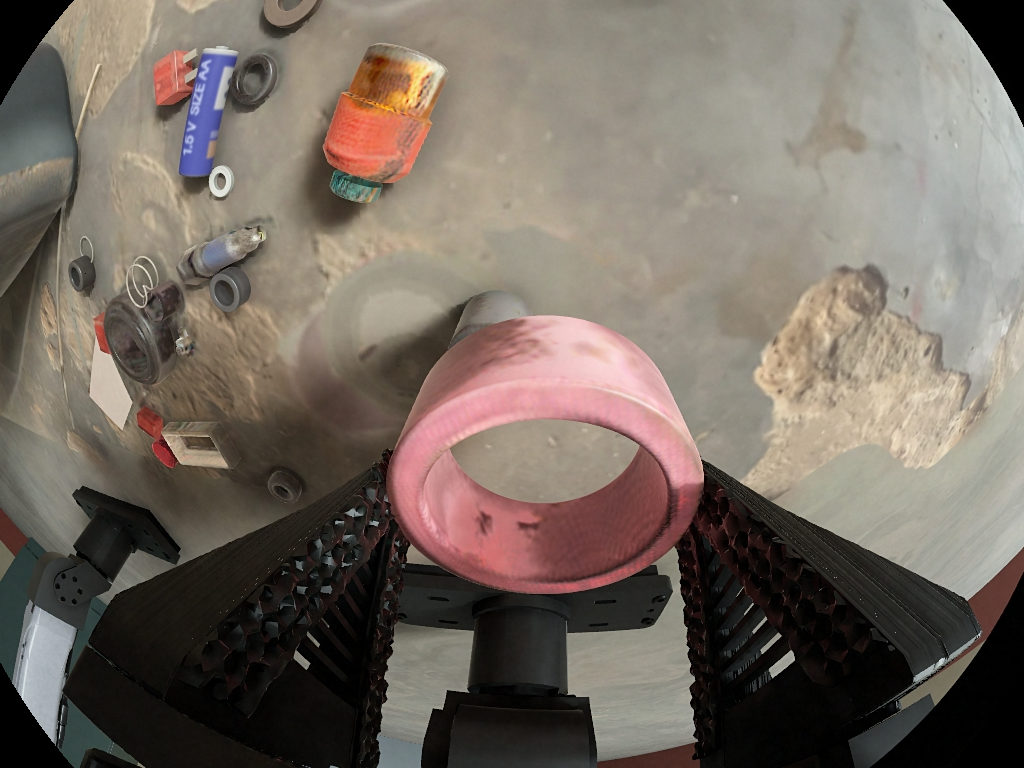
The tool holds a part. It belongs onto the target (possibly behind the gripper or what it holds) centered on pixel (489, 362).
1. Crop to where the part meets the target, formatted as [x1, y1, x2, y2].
[310, 220, 750, 660]
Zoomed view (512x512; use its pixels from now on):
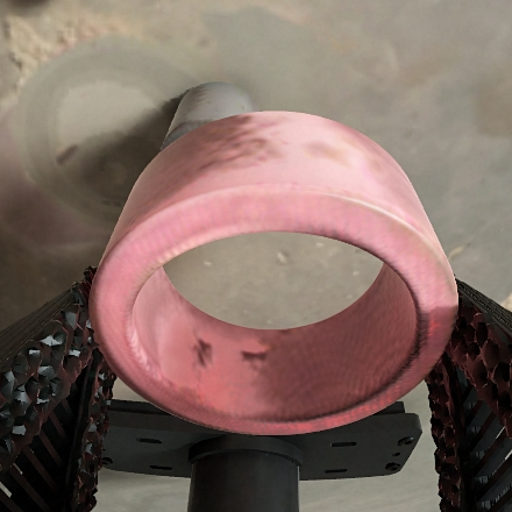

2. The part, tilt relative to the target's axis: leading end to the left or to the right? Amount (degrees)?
0 degrees

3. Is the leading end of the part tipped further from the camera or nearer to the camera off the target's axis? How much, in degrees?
Further, 1 degree

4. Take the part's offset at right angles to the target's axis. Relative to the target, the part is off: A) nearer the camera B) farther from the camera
B

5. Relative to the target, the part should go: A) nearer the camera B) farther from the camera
A

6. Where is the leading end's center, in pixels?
[272, 251]

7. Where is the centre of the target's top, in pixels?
[209, 165]

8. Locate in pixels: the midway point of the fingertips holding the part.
[273, 295]

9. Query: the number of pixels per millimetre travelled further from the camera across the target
3.2

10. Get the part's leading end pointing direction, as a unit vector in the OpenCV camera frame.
[0.06, -0.53, 0.85]

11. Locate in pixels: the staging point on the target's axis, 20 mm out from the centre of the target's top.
[200, 207]

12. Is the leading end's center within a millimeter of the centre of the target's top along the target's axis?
No

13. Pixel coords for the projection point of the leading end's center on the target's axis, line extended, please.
[197, 223]

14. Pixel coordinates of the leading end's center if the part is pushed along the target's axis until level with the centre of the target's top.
[271, 189]
